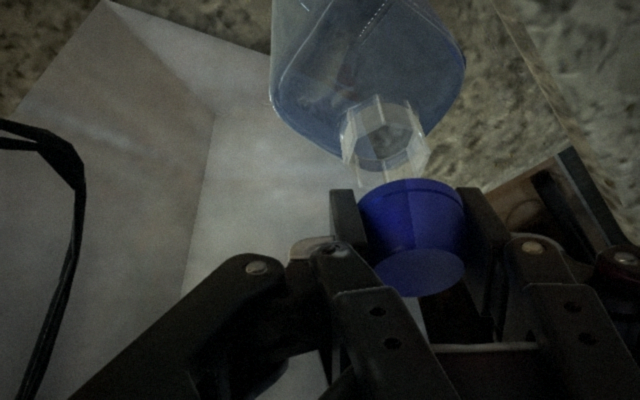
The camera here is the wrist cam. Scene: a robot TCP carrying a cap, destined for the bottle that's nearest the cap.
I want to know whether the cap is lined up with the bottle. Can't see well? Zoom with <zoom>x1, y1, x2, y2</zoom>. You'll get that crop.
<zoom>260, 20, 540, 300</zoom>
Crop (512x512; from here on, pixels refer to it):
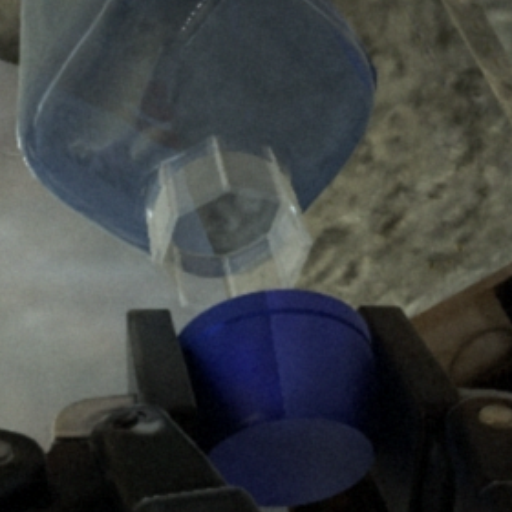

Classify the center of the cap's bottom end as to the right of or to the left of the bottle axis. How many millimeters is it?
1.6 mm right

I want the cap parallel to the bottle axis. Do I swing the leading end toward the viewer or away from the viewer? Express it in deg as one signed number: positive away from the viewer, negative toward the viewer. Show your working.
If it were straight, the cap would be seen about 40° from end-on
It's seen about 53° from end-on
Its rear end leans 53 - 40 = 13° away from the viewer, so its leading end points toward the viewer
Answer: 13

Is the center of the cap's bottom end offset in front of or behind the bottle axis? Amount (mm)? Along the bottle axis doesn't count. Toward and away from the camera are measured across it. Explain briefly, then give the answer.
Leading end at [268, 349], bottle at [233, 254]
Gap along the axis ≈ 12.7 mm
Pushed straight on, it lands at [256, 302]
Its miss has a component of 52.5 px away from the viewer
Scale that way ≈ 4.88 px/mm
Offset = 52.5 / 4.88 = 10.8 mm
Answer: 10.8 mm behind

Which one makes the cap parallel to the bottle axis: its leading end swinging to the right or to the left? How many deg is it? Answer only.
4° left

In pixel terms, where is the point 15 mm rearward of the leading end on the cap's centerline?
[281, 428]

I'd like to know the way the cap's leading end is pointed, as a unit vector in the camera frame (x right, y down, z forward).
[-0.03, -0.78, 0.62]
